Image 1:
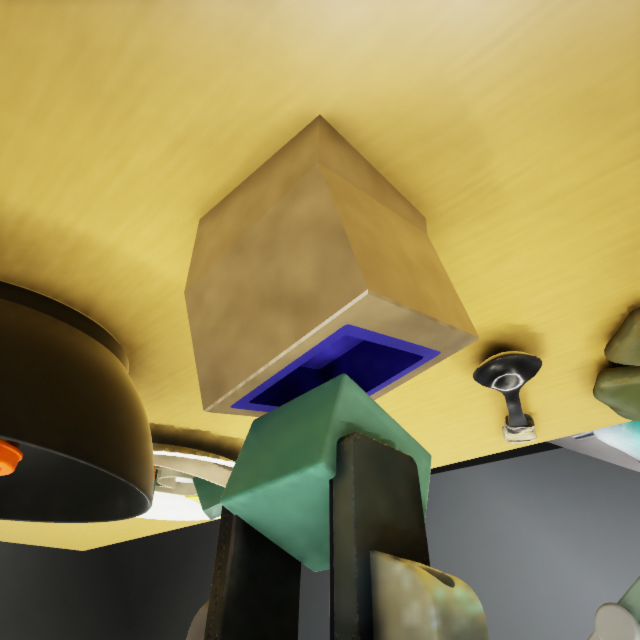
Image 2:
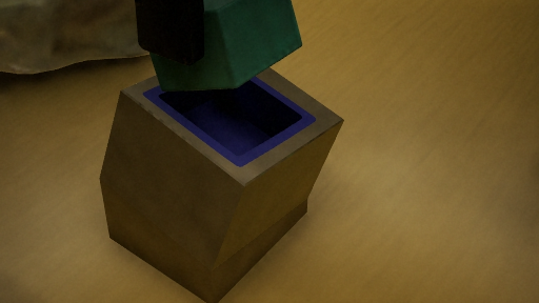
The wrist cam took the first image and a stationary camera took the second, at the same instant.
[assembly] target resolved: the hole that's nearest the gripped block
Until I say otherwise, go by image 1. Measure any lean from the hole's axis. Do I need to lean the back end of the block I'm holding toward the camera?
No.
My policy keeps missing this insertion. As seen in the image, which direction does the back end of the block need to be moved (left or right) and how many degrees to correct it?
Right, 24.6 degrees
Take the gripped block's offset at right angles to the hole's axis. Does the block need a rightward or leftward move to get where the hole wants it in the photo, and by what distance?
Rightward, 4.3 mm
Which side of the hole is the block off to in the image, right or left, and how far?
Left, 4.3 mm
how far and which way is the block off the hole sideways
4.3 mm left
